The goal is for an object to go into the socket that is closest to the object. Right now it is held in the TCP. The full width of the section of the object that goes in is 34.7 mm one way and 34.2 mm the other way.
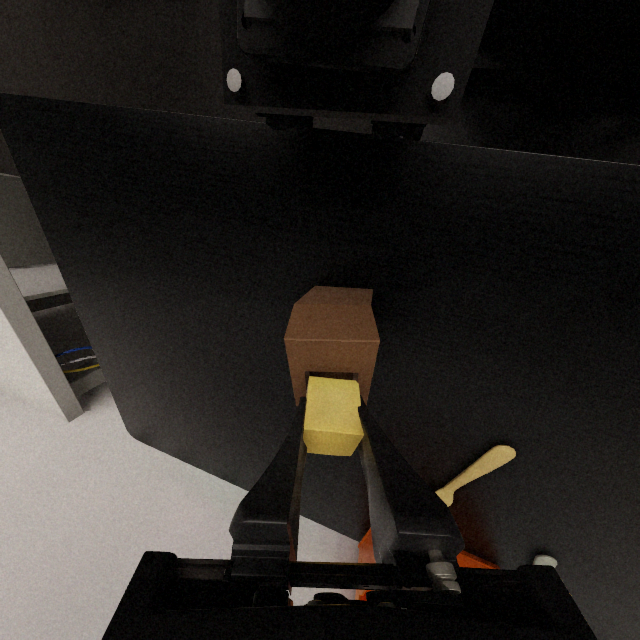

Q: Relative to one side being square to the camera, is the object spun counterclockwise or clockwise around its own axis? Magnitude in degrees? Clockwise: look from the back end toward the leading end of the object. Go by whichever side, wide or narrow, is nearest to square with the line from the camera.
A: 9° clockwise

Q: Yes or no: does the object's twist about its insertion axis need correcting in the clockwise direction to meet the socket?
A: No

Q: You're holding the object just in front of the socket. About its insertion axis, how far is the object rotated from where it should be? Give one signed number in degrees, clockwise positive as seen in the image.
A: +8°

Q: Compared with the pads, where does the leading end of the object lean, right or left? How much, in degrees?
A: 0°

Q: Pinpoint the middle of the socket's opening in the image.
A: (330, 387)

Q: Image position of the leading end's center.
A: (330, 391)

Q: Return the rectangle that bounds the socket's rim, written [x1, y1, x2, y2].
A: [304, 371, 358, 402]

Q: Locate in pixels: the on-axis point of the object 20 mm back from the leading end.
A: (330, 419)

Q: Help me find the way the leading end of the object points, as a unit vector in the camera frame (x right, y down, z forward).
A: [0.03, -0.62, 0.79]

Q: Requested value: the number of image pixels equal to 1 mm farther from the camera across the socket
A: 0.8

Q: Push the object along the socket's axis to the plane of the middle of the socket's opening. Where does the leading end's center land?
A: (330, 386)
